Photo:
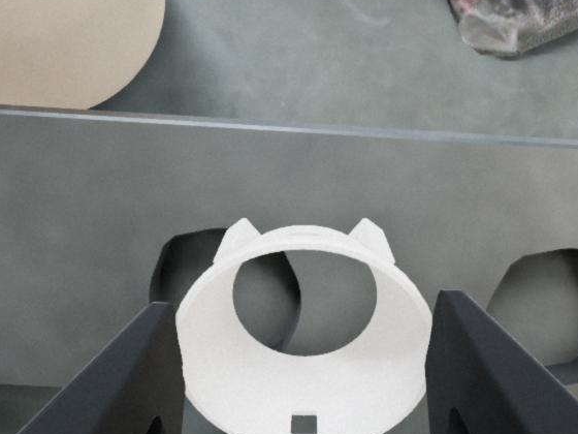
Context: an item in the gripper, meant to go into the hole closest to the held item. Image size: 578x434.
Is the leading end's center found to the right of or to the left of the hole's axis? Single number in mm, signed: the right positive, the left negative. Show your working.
Leading end at [304, 298], hole at [225, 302]
Gap along the axis ≈ 29.6 mm
Pushed straight in, it lands at [302, 253]
Its miss has a component of 67.0 px to the right
Scale that way ≈ 4.39 px/mm
Offset = 67.0 / 4.39 = 15.3 mm
=> 15.3
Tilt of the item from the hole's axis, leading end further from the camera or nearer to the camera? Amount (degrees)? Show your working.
Leading end at [304, 298]
10 mm back along its center line: [304, 332]
If it were straight, that would be at [305, 320]
The difference has a component of 11.6 px further from the camera
At about 5.92 px/mm, that's 11.6 / 5.92 = 2.0 mm
Its rear end leans asin(2.0 / 10) = 12° that way, so its leading end points nearer to the camera
=> 12 deg nearer
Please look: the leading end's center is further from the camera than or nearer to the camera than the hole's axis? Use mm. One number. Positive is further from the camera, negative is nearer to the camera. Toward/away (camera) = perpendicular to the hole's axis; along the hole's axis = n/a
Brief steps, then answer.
Leading end at [304, 298], hole at [225, 302]
Gap along the axis ≈ 29.6 mm
Pushed straight in, it lands at [302, 253]
Its miss has a component of 63.2 px nearer to the camera
Scale that way ≈ 4.17 px/mm
Offset = 63.2 / 4.17 = 15.2 mm
=> -15.2
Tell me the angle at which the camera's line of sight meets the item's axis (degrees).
31
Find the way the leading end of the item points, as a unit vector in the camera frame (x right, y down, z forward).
[0.02, -0.52, 0.85]
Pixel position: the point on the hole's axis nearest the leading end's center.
[205, 360]
